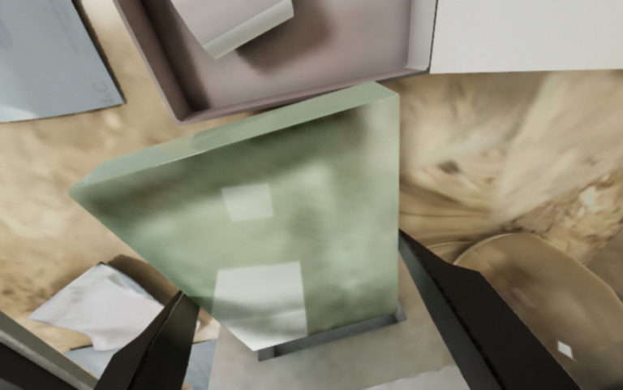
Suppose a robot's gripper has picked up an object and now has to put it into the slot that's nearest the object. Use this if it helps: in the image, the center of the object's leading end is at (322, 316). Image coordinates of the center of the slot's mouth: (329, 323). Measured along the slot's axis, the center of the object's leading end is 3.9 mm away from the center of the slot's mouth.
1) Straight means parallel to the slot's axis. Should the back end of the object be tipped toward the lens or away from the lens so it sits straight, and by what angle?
Away from the lens, 4°

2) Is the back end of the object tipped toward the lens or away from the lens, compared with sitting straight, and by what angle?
Toward the lens, 4°

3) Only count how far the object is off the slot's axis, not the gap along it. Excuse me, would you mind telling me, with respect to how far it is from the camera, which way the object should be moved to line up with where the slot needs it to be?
Nearer the camera

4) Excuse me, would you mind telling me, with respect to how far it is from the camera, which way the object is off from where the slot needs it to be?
Too far from the camera

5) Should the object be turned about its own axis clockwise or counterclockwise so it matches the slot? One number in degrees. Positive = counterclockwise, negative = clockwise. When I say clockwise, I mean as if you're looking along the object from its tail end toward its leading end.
1

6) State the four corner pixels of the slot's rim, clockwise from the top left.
(259, 326), (392, 289), (408, 320), (257, 362)

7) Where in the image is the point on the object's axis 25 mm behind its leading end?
(311, 294)

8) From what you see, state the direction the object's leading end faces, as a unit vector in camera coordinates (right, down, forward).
[0.23, 0.76, 0.61]

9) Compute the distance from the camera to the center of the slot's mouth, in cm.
14.4 cm

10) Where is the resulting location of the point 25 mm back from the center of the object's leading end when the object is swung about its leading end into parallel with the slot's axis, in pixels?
(311, 291)

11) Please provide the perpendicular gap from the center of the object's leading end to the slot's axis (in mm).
3.9
